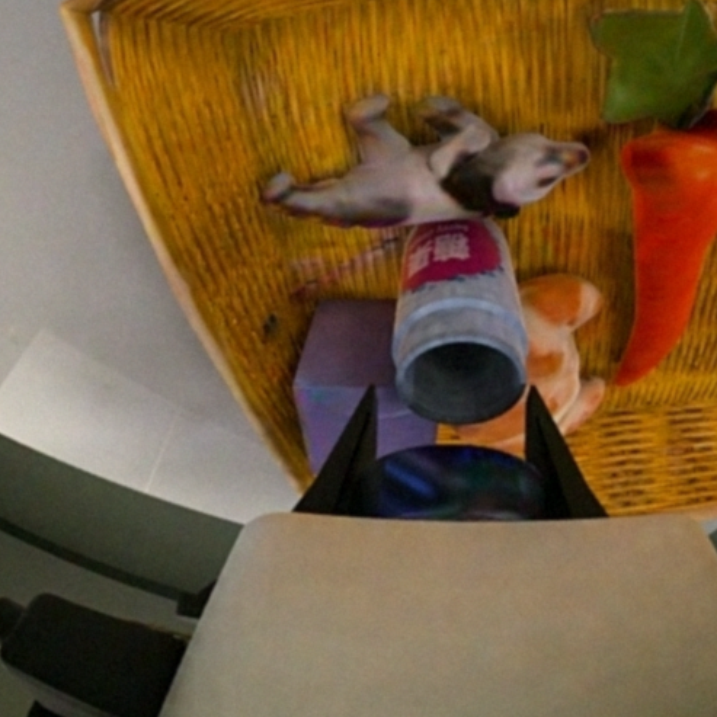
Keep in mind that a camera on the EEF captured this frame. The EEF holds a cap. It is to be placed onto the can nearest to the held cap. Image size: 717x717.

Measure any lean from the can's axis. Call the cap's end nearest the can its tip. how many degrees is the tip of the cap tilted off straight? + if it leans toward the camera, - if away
+4°
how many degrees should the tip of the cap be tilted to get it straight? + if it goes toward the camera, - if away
-4°
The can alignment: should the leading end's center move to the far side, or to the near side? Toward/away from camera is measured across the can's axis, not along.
near side
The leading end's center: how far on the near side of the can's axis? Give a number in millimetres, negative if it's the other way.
-6
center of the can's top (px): (461, 385)
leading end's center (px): (450, 489)
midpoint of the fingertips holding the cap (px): (451, 395)
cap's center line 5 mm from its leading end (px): (450, 506)
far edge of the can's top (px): (461, 426)
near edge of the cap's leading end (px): (448, 442)
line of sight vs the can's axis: 48°
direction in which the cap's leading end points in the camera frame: [0.04, -0.73, 0.68]
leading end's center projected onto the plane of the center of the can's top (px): (450, 397)
